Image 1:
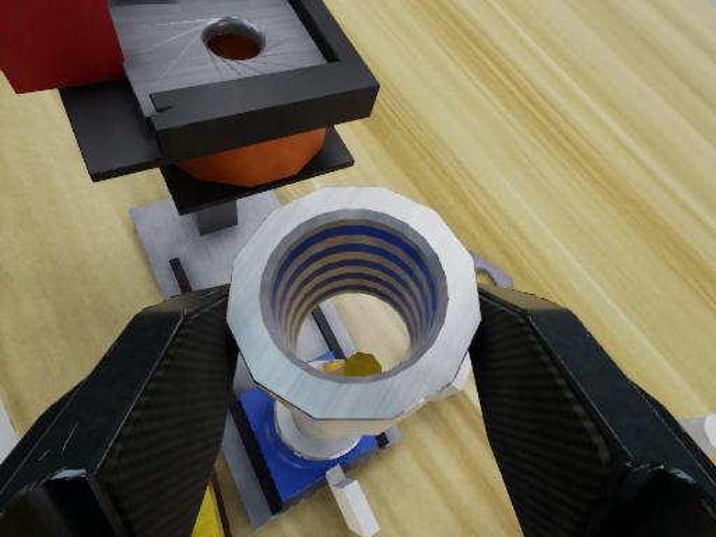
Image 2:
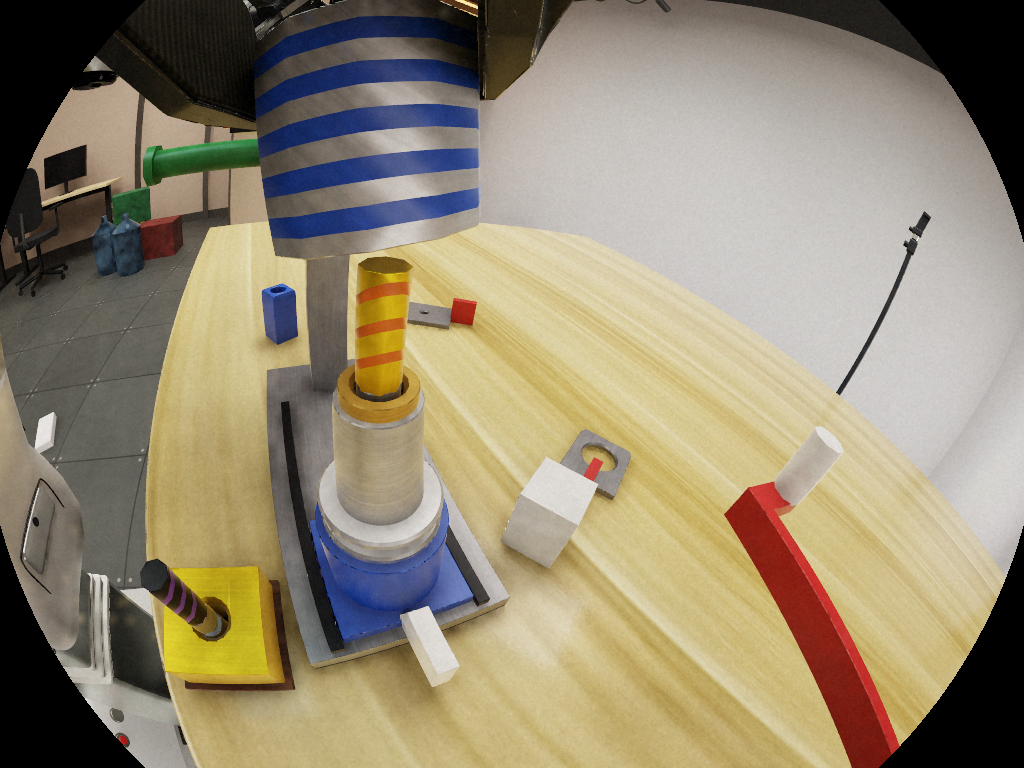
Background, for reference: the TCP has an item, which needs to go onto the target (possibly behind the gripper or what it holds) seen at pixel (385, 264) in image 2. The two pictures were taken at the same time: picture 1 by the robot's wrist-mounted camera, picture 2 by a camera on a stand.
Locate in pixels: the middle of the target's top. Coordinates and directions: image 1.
(363, 372)

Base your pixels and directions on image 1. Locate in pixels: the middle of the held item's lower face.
(353, 347)

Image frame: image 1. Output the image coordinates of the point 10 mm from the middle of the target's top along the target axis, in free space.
(372, 364)

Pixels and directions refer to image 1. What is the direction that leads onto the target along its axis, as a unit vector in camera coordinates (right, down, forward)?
[-0.23, 0.43, 0.88]

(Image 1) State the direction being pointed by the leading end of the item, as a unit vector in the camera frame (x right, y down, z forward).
[-0.01, 0.42, 0.91]

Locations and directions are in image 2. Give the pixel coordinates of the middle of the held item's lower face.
(377, 227)

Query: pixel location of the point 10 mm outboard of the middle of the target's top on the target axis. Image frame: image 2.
(391, 219)

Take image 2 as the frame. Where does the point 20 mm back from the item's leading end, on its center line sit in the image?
(369, 139)

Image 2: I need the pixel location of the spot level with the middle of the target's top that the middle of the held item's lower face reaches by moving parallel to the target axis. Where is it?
(374, 255)

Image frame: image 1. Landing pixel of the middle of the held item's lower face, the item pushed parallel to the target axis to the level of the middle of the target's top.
(348, 353)

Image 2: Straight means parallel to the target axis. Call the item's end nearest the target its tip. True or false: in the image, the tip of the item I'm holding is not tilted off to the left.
True

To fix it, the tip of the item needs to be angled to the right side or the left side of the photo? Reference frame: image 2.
It needs to be angled to the left side.

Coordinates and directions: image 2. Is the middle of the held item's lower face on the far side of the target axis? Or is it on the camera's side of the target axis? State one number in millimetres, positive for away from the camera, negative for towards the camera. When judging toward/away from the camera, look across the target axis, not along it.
6.3

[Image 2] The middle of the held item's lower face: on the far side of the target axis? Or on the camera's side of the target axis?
Far side

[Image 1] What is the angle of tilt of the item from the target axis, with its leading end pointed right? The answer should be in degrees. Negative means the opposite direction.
13

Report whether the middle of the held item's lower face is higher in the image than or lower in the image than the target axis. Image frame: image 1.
Higher
